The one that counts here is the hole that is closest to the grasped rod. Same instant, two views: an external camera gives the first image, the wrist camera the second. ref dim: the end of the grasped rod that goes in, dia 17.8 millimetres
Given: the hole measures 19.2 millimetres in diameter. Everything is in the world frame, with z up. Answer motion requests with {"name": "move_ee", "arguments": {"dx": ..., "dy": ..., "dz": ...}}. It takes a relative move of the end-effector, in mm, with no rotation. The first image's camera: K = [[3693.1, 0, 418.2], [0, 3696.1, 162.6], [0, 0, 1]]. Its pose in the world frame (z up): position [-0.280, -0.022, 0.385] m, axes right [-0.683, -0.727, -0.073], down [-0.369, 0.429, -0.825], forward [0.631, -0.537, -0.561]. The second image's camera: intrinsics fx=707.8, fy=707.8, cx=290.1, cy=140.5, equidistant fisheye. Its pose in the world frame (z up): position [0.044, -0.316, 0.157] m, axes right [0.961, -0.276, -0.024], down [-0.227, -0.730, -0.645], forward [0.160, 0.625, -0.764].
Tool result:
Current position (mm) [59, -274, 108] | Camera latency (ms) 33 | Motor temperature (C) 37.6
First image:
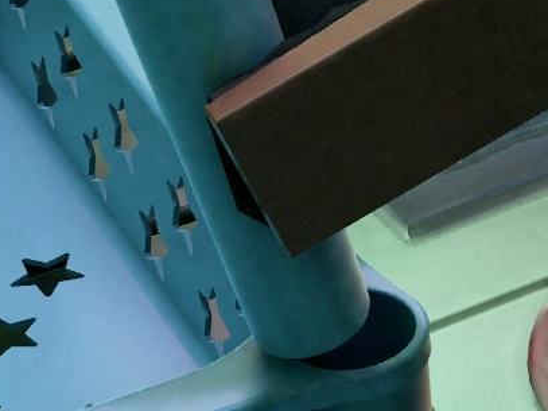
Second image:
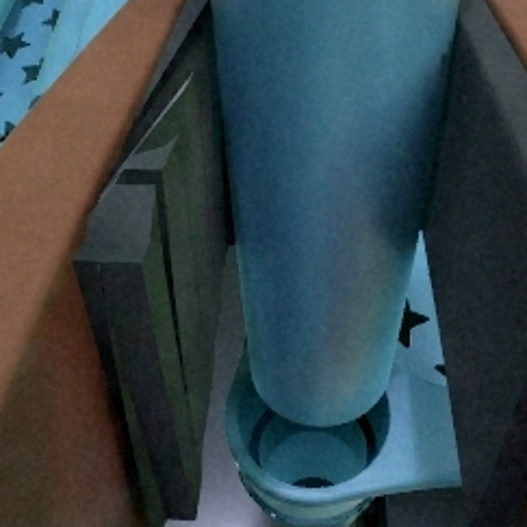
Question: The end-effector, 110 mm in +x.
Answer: {"name": "move_ee", "arguments": {"dx": 110, "dy": 0, "dz": 0}}

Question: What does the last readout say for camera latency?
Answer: 33 ms

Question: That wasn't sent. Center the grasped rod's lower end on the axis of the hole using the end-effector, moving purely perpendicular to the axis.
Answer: {"name": "move_ee", "arguments": {"dx": -2, "dy": -5, "dz": 0}}
